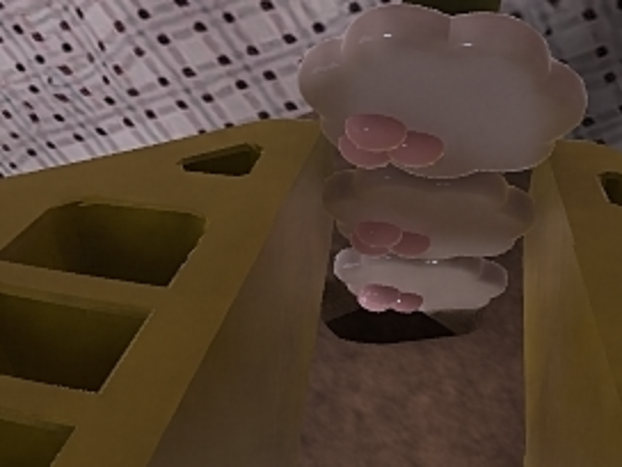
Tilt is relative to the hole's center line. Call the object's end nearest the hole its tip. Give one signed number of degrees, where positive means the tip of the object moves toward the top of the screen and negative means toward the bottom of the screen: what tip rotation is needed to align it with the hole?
4.7
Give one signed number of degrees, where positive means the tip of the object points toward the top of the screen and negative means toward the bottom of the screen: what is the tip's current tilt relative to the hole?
-4.7
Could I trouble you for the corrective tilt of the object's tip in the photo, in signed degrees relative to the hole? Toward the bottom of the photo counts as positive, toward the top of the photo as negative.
-4.7°
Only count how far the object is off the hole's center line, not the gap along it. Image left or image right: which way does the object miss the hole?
Image right
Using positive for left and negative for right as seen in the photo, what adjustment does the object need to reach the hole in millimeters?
+2.2 mm
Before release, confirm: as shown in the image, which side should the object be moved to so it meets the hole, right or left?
Left
